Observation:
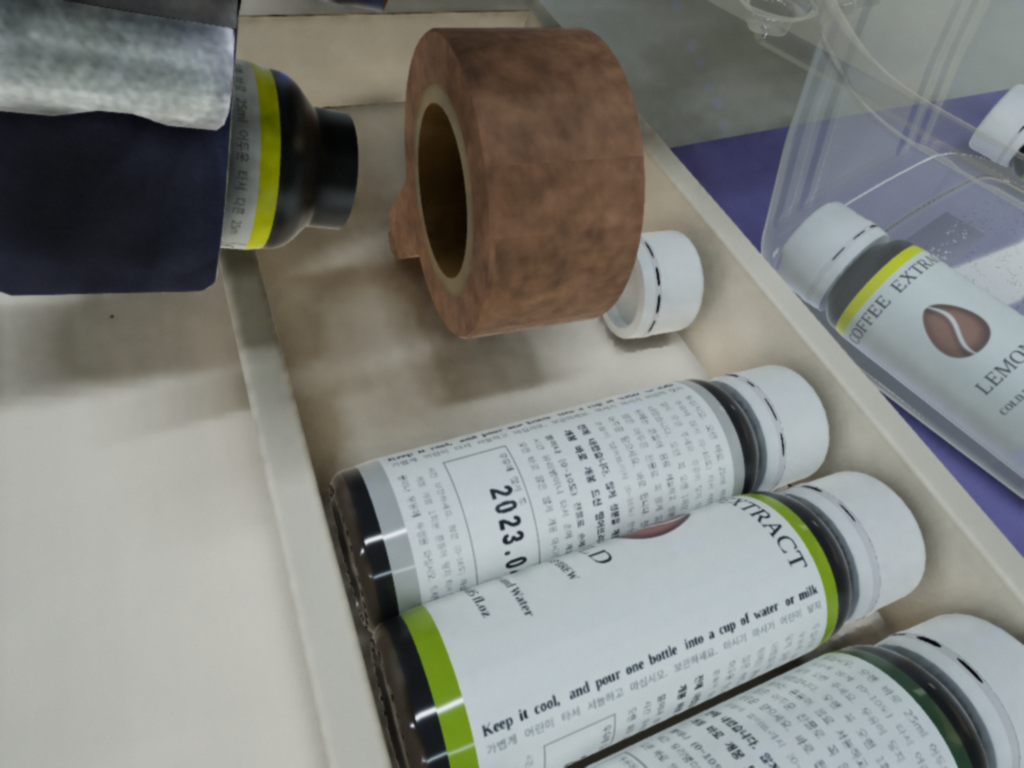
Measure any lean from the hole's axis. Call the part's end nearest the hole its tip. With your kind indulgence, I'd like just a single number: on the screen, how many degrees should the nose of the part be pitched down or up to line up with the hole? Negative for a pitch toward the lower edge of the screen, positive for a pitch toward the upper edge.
+11.3°
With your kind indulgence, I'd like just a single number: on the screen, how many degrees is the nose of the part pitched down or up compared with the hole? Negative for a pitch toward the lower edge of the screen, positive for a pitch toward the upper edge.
-11.3°
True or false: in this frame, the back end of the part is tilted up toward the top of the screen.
True
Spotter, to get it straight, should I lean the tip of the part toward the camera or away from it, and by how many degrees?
Toward the camera, 10.0°
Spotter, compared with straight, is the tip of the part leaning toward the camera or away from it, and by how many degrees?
Away from the camera, 10.0°
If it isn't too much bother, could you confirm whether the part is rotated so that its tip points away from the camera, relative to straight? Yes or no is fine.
Yes
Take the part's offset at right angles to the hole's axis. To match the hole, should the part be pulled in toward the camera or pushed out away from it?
Pushed out
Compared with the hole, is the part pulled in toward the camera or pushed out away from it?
Pulled in
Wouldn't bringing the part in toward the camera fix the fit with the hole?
No
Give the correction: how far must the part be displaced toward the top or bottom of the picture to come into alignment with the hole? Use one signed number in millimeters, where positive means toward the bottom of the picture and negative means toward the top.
+4 mm
